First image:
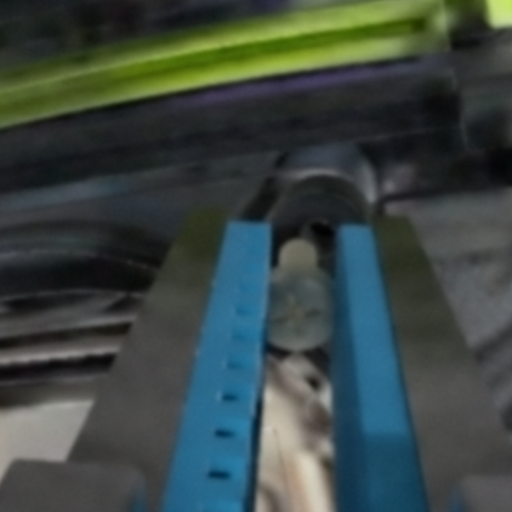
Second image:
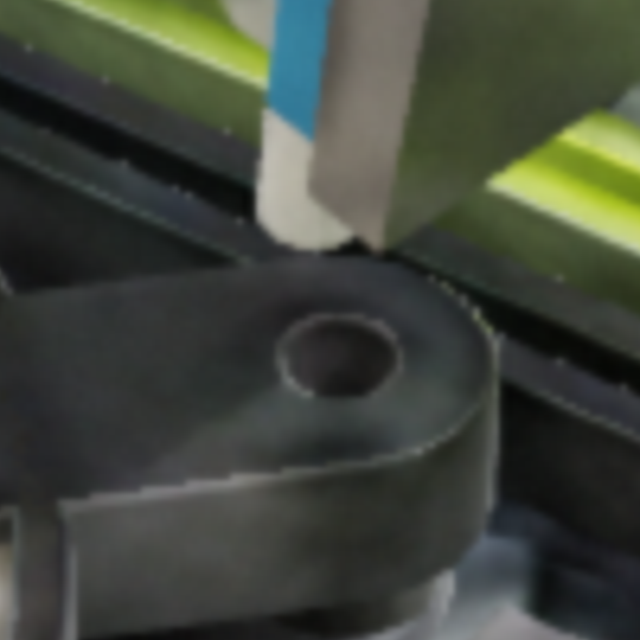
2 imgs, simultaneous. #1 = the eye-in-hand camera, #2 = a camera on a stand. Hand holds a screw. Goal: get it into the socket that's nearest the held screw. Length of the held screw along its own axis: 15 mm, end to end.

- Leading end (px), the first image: (298, 254)
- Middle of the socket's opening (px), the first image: (318, 239)
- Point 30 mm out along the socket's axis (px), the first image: (280, 351)
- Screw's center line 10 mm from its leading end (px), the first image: (297, 292)
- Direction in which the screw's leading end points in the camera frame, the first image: [0.02, -0.41, 0.91]
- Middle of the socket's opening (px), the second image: (339, 355)
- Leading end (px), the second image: (310, 217)
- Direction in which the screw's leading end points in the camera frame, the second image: [-0.04, 0.69, 0.73]
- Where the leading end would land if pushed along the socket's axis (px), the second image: (307, 334)
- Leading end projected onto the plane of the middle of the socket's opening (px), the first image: (304, 238)
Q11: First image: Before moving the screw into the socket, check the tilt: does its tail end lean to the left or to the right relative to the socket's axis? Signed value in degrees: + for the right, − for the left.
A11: 7.2
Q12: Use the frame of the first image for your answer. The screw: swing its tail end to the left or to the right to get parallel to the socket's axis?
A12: Left
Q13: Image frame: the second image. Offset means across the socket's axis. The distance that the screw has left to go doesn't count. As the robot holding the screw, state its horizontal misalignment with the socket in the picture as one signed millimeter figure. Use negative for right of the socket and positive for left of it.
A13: +1 mm
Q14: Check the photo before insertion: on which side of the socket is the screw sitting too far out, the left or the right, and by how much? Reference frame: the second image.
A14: The left, 1 mm
